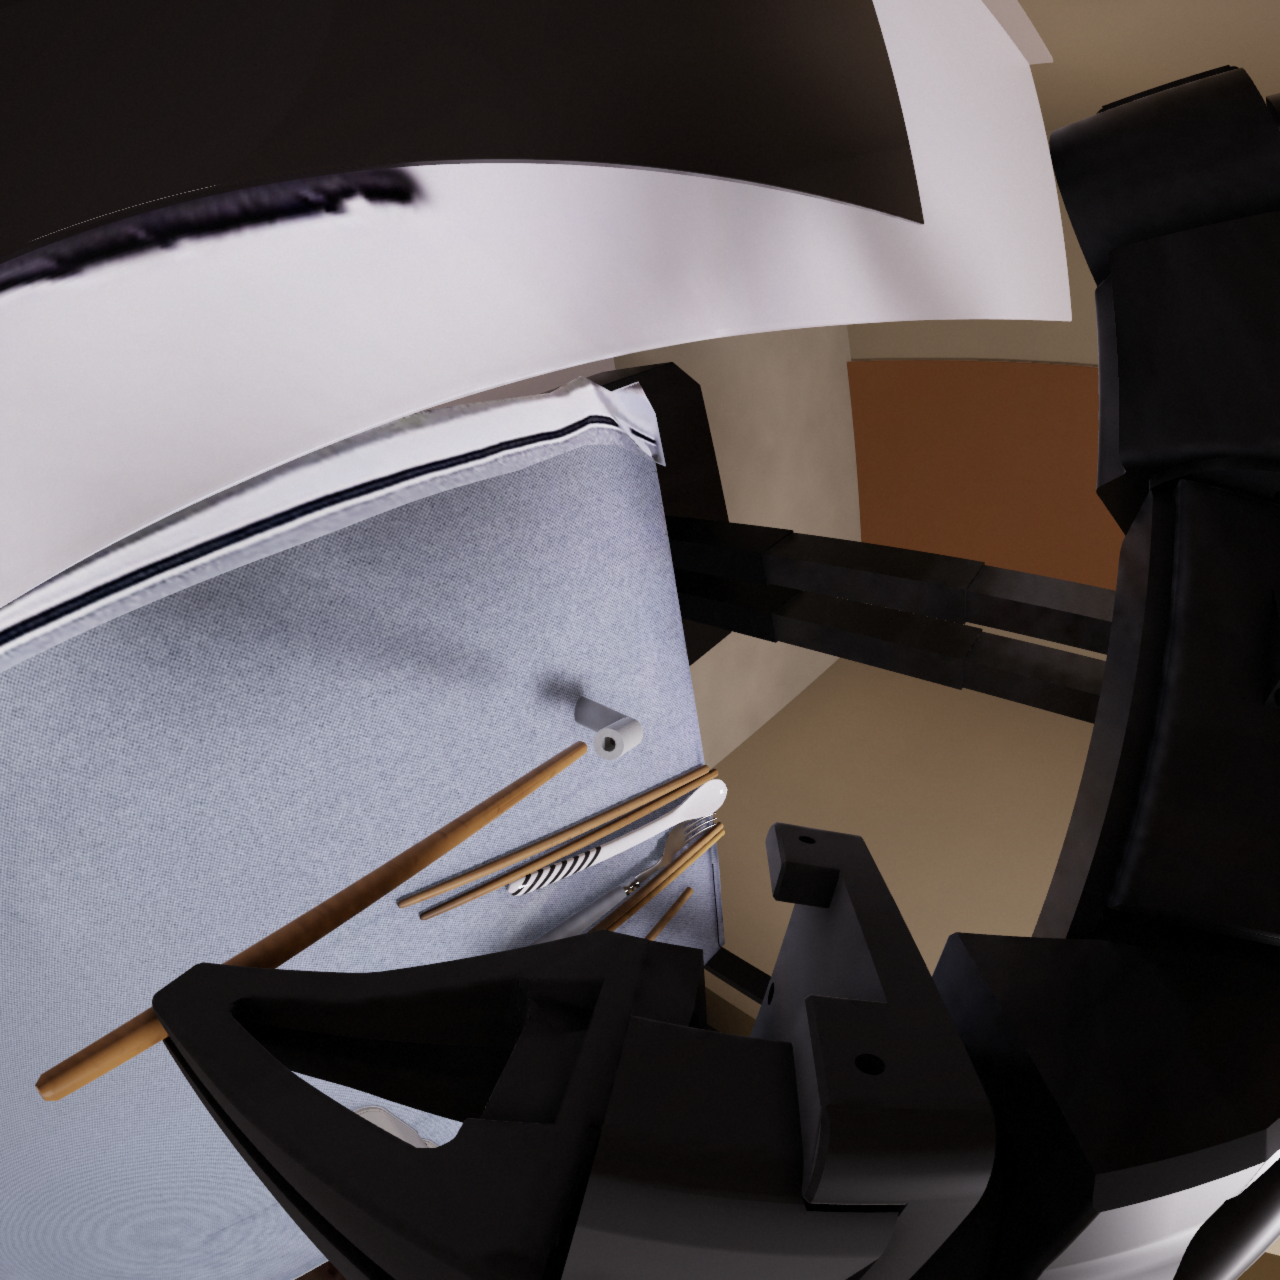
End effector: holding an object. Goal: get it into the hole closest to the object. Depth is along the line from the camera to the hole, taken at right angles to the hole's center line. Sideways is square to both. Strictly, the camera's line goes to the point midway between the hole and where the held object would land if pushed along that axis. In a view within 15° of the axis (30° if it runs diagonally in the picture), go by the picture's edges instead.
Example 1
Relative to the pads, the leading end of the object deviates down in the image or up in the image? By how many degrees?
0 degrees
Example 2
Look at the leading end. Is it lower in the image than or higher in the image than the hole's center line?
Higher
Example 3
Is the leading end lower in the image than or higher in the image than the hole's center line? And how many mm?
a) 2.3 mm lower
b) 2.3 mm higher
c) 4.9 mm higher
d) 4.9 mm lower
c
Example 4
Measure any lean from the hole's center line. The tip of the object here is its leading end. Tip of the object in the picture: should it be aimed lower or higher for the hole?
lower
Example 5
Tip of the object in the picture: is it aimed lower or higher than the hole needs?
higher
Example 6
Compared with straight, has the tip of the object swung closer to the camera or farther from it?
farther
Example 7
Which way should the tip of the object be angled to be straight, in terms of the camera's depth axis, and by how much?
Toward the camera, 2°
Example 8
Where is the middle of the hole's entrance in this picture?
(608, 744)
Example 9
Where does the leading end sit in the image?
(581, 747)
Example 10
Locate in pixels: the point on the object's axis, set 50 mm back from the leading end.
(535, 778)
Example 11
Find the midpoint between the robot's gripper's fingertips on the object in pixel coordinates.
(179, 999)
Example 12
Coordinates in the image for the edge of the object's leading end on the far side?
(575, 750)
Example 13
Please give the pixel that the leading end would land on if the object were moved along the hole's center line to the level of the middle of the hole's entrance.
(604, 735)
